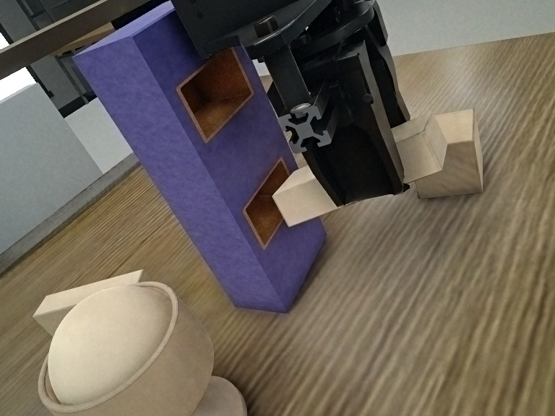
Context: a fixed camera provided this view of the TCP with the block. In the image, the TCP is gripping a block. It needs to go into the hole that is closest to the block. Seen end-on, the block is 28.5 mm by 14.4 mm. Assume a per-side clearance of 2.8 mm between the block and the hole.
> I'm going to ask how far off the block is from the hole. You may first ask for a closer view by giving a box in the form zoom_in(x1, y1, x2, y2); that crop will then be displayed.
zoom_in(150, 30, 490, 370)
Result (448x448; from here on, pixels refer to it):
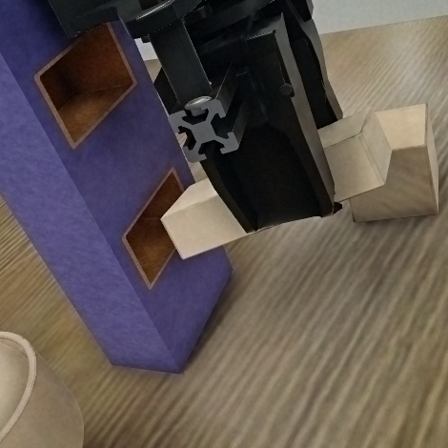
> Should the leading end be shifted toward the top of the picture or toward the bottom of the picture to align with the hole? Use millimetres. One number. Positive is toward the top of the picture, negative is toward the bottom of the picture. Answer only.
-1.2
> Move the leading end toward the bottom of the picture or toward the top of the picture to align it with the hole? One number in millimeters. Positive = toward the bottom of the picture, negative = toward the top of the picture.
1.2
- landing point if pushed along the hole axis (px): (158, 222)
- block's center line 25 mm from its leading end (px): (256, 192)
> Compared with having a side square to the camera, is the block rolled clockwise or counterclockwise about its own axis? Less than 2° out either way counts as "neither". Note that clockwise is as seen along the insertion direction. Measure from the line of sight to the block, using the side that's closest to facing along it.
counterclockwise
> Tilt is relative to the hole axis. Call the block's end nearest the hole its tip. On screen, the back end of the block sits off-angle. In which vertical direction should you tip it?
Down
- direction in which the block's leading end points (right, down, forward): [-0.80, 0.32, 0.50]
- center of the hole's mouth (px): (162, 226)
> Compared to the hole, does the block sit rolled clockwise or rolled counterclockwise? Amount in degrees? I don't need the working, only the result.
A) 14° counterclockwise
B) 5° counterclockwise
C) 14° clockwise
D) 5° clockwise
C
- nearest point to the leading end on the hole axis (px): (189, 225)
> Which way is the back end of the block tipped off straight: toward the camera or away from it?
The back end is tipped away from the camera.
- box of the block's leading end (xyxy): [157, 185, 209, 261]
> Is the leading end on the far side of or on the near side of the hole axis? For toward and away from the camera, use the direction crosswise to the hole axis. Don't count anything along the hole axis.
near side
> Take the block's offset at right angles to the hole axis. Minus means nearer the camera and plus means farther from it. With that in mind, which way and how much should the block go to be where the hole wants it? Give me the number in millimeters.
+2.1 mm
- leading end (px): (185, 221)
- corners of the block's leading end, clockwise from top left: (189, 185), (209, 222), (181, 261), (157, 219)
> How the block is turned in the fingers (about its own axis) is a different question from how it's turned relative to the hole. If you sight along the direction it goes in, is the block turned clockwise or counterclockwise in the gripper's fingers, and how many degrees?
Clockwise, 12 degrees
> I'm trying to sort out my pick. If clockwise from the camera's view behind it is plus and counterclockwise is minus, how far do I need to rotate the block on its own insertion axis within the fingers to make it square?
-12°
